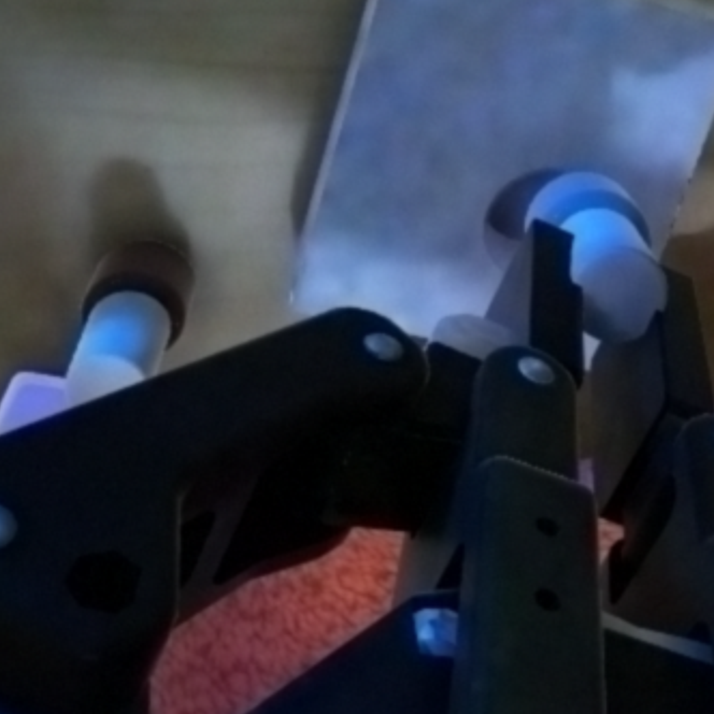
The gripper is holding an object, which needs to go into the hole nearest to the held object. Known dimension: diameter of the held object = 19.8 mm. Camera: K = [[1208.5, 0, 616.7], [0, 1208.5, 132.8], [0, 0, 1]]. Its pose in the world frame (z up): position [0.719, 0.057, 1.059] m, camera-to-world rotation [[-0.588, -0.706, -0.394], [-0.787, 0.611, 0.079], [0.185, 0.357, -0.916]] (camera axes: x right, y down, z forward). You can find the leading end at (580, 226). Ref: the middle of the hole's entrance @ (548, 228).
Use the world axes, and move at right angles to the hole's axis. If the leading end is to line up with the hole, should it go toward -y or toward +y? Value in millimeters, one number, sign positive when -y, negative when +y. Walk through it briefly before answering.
Move to the right ≈ -5.8 mm, along [-0.36, -0.93, 0.00]
Move further from the camera ≈ 10.3 mm, along [-0.93, 0.36, 0.00]
y: -5.8 × -0.93 + 10.3 × 0.36 = 9.1 mm
So: -9.1
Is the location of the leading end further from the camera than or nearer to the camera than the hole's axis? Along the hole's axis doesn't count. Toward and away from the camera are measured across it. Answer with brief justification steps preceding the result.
Leading end at (580, 226), hole at (548, 228)
Gap along the axis ≈ 23.9 mm
Pushed straight in, it lands at (560, 173)
Its miss has a component of 47.7 px nearer to the camera
Scale that way ≈ 4.63 px/mm
Offset = 47.7 / 4.63 = 10.3 mm
So: nearer
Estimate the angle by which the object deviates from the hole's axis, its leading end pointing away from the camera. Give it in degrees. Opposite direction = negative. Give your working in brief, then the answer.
If it were straight, the object would be seen about 27° from end-on
It's seen about 16° from end-on
Its tail end leans 27 - 16 = 11° nearer to the camera, so its leading end points further from the camera
So: 11
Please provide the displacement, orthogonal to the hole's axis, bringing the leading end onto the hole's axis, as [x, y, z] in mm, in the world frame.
[-7.6, 9.1, 0.0]
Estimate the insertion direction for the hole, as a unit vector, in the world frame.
[0.00, 0.00, -1.00]
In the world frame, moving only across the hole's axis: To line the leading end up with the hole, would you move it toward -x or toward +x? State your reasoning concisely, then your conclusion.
Move to the right ≈ -5.8 mm, along [-0.36, -0.93, 0.00]
Move further from the camera ≈ 10.3 mm, along [-0.93, 0.36, 0.00]
x: -5.8 × -0.36 + 10.3 × -0.93 = -7.5 mm
So: -x
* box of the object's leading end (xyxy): [523, 170, 636, 280]
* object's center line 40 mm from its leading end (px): (616, 292)
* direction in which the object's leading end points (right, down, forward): [-0.16, -0.16, 0.97]
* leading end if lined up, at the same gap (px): (565, 285)
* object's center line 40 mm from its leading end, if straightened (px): (623, 343)
